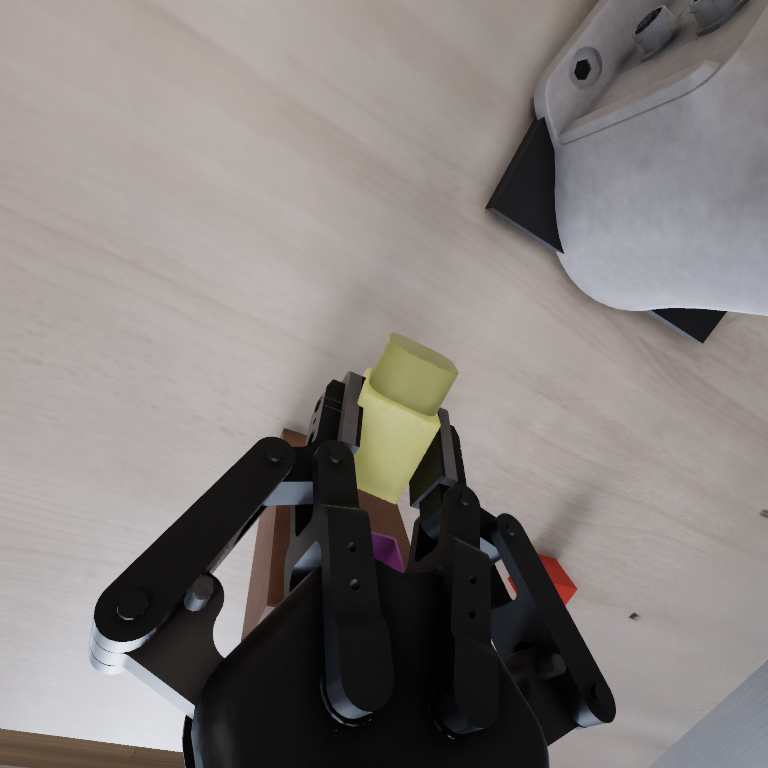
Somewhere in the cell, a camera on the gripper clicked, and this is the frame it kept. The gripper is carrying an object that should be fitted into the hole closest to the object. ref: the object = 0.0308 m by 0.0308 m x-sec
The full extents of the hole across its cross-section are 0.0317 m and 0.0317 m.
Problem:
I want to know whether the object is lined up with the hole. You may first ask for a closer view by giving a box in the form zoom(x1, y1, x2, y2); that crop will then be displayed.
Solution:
zoom(130, 180, 550, 600)
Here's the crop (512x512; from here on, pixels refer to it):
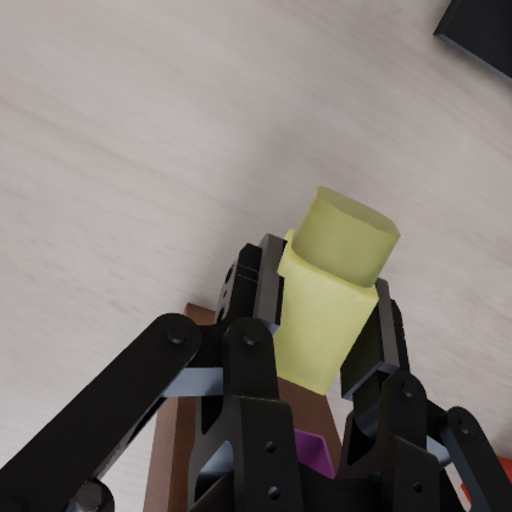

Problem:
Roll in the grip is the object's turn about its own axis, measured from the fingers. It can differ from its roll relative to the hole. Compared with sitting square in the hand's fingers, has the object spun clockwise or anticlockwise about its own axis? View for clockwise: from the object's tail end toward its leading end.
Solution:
clockwise

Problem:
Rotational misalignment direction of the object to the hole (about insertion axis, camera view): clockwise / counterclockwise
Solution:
clockwise

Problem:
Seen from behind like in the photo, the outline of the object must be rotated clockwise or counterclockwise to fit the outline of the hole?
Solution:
counterclockwise

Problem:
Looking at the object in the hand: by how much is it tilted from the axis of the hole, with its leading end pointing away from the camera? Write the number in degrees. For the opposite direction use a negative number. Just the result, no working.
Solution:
0

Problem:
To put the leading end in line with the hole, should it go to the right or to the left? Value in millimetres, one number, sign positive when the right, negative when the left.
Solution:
20.1

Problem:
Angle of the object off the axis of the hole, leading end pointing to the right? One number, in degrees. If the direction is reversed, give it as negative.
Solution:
0

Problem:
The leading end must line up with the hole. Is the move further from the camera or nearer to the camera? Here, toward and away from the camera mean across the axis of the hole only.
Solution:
further

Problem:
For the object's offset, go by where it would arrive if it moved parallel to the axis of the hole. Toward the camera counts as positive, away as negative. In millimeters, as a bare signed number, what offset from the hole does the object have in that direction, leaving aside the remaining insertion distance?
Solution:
5.4

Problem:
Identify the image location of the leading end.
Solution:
[282, 353]

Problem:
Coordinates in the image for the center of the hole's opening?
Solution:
[291, 458]

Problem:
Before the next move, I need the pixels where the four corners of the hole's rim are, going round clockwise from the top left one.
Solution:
[248, 418], [321, 438], [339, 502], [254, 483]

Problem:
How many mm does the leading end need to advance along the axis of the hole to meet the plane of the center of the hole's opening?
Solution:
37.3 mm

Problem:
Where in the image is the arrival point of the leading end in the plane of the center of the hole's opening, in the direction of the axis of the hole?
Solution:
[238, 437]

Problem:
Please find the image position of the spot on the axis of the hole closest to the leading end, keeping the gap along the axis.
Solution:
[338, 376]
